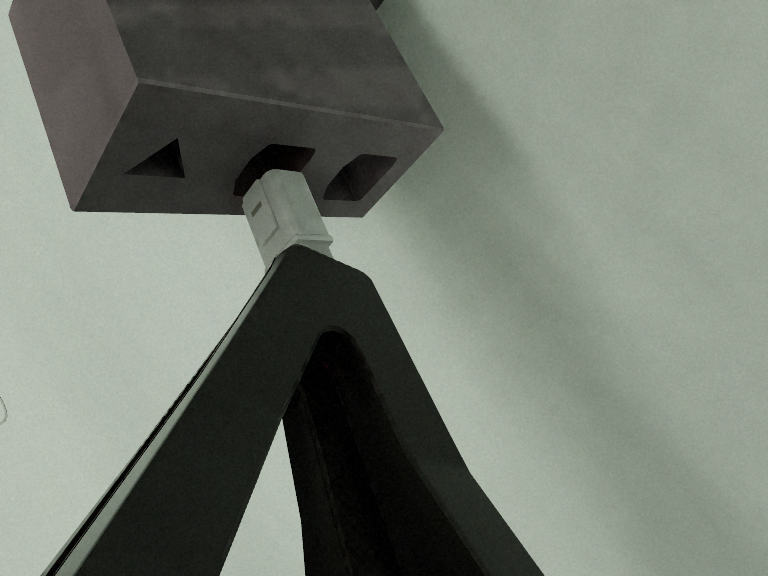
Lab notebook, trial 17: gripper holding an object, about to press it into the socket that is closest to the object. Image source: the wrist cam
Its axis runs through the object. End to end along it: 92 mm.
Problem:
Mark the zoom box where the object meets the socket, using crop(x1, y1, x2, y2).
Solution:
crop(170, 60, 370, 260)
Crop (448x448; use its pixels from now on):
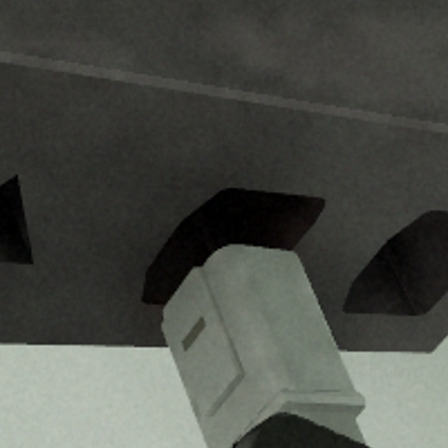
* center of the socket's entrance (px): (228, 251)
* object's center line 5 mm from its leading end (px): (245, 345)
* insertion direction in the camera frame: [-0.41, -0.84, 0.34]
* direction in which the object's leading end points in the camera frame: [-0.38, -0.84, 0.38]
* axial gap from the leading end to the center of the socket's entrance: 2.2 mm
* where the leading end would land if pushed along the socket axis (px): (214, 269)
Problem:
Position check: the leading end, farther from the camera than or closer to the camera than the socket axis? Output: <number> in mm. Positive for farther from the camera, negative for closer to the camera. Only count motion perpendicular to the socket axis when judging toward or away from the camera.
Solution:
1.6
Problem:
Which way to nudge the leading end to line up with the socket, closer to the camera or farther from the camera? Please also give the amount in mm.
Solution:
1.6 mm closer
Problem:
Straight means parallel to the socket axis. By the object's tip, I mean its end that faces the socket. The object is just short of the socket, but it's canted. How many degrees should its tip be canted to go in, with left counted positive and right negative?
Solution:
+2°
